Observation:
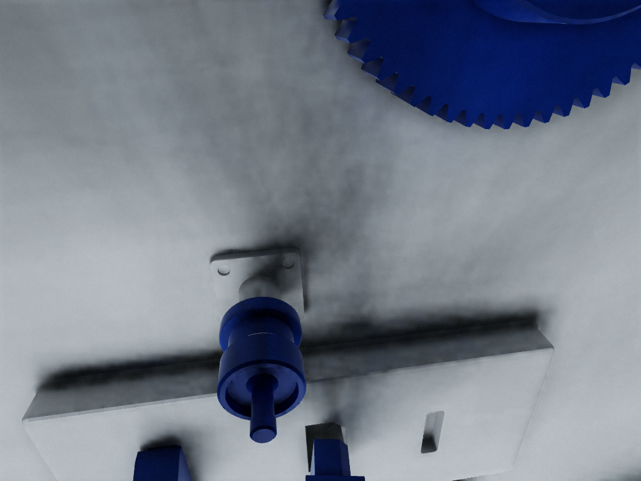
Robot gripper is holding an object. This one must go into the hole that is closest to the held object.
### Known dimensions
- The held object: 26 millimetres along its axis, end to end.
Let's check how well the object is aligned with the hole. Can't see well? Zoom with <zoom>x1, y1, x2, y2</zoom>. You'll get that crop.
<zoom>250, 371, 360, 481</zoom>
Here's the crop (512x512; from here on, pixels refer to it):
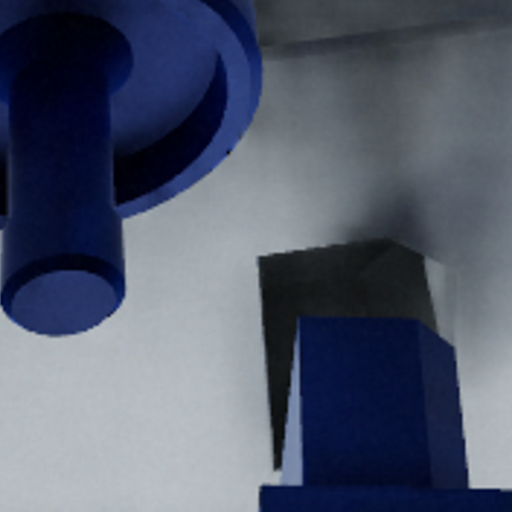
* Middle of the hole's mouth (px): [353, 354]

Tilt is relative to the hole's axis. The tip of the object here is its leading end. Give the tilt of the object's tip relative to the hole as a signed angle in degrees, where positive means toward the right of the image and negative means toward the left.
+6°

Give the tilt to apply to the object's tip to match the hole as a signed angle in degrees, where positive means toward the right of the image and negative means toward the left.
-6°

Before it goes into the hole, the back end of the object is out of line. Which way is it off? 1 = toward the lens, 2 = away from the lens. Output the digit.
1

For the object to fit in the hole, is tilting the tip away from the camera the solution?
No

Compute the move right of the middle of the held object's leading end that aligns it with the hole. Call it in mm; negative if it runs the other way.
0

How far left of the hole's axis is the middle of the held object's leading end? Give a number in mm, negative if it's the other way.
0
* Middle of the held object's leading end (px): [364, 428]

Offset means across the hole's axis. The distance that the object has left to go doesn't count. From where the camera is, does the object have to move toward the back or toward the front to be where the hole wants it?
front

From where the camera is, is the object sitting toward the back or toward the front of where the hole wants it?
back
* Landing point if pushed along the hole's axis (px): [353, 362]
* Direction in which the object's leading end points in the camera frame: [-0.03, -0.43, 0.90]
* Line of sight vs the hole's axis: 57 degrees
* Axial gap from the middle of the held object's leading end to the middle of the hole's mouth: 4 mm
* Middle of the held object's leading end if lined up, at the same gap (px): [364, 421]
